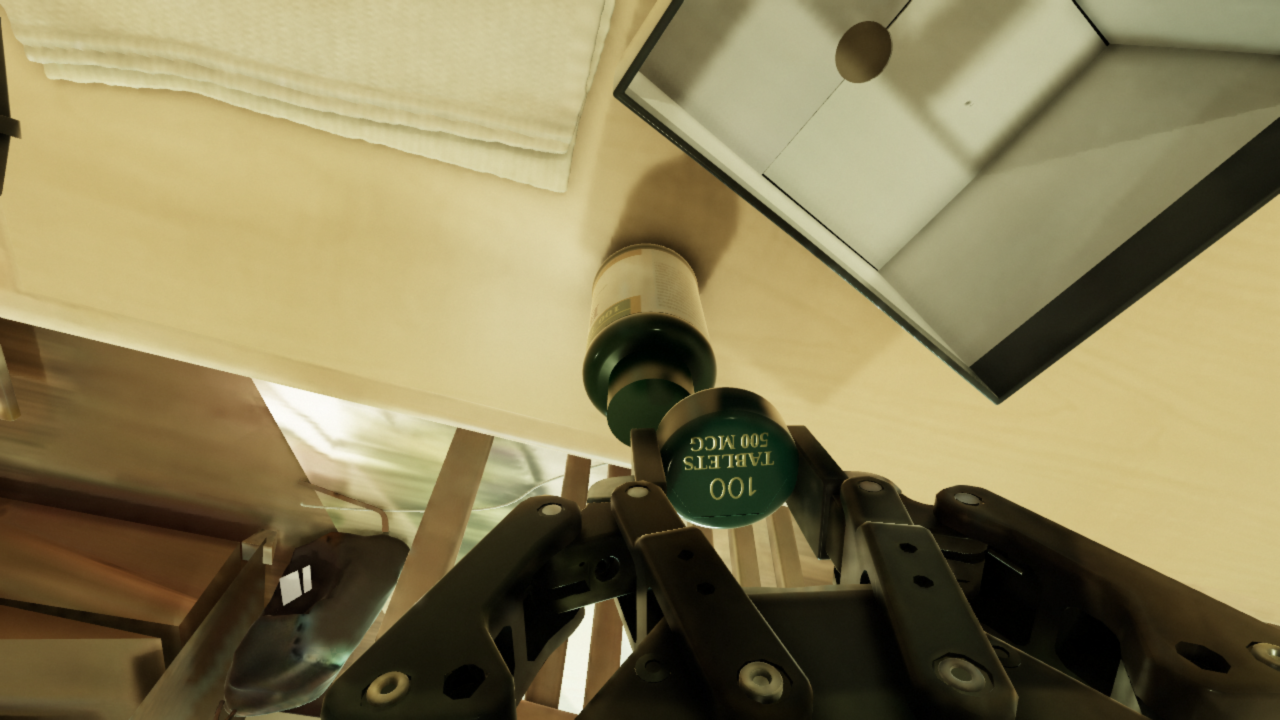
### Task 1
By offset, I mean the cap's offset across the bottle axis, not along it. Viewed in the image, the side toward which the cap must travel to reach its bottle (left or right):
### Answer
Left

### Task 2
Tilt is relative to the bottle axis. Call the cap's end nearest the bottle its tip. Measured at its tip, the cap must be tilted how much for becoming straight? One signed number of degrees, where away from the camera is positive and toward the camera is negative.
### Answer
-5°

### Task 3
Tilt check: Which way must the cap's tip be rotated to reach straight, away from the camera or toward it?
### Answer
The tip must be rotated 5° toward the camera.

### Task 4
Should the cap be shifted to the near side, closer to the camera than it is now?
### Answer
No

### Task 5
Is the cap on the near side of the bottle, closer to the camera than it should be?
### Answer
Yes
